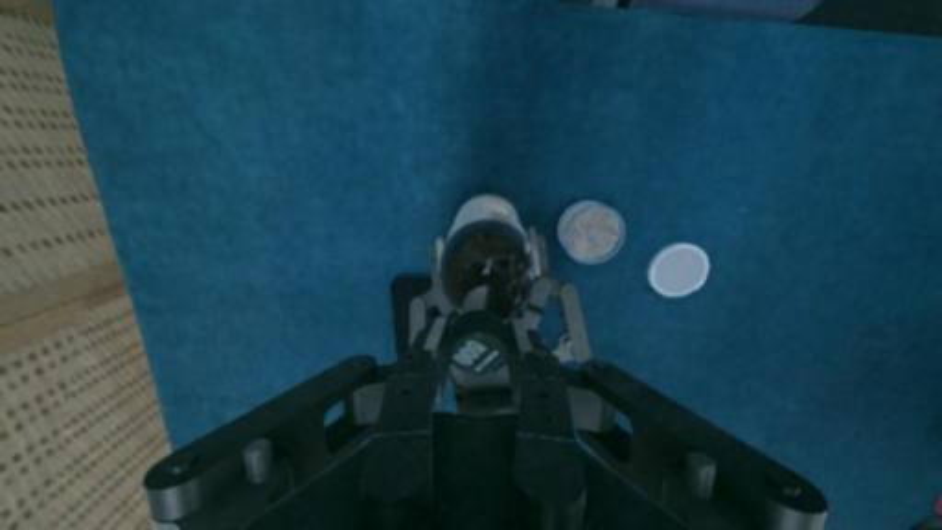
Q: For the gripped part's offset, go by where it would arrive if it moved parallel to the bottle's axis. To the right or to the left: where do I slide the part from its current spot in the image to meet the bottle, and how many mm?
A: To the right, 3 mm
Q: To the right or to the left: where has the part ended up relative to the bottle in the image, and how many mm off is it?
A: To the left, 3 mm
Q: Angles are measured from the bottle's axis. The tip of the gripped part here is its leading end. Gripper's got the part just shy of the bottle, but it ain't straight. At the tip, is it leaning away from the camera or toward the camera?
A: Toward
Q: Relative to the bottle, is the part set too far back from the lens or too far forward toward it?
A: Too far back from the lens, 8 mm.
